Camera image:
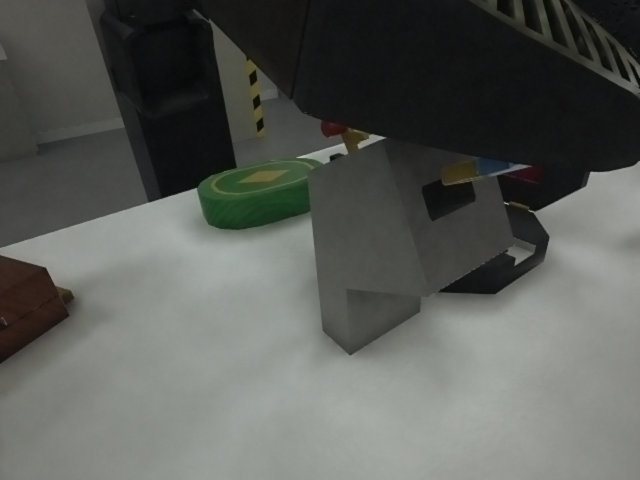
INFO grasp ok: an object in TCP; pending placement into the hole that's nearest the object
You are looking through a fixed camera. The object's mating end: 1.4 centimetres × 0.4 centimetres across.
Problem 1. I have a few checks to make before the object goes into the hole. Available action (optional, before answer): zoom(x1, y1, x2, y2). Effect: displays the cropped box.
zoom(360, 70, 540, 250)
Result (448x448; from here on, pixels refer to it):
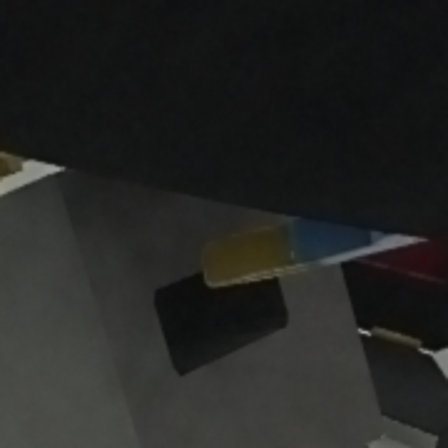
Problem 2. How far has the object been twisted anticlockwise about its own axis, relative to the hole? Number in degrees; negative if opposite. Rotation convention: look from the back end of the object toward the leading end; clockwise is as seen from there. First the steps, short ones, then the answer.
Across its leading end, its midline runs from (219, 247) to (226, 285)
Matched to the hole, that would run from (217, 248) to (228, 285)
So it's rolled about 10° clockwise
So: -10
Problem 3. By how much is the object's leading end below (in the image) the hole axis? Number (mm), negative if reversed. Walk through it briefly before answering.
Leading end at (222, 266), hole at (224, 309)
Gap along the axis ≈ 4.5 mm
Pushed straight in, it lands at (189, 274)
Its miss has a component of 41.0 px toward the top of the picture
Scale that way ≈ 9.23 px/mm
Offset = 41.0 / 9.23 = 4.4 mm
So: -4.4
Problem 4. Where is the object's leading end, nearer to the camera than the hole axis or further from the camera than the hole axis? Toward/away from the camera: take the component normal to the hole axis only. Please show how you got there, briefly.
Leading end at (222, 266), hole at (224, 309)
Gap along the axis ≈ 4.5 mm
Pushed straight in, it lands at (189, 274)
Its miss has a component of 27.2 px nearer to the camera
Scale that way ≈ 6.5 px/mm
Offset = 27.2 / 6.5 = 4.2 mm
So: Nearer
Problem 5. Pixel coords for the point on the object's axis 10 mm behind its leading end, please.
(304, 244)
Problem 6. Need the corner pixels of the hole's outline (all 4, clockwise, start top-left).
(150, 292), (268, 244), (291, 324), (176, 378)
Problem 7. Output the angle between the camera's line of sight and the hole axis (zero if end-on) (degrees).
49 deg
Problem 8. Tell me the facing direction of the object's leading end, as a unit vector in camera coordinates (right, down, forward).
[-0.49, 0.07, 0.87]
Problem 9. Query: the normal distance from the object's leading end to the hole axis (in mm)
6.1 mm
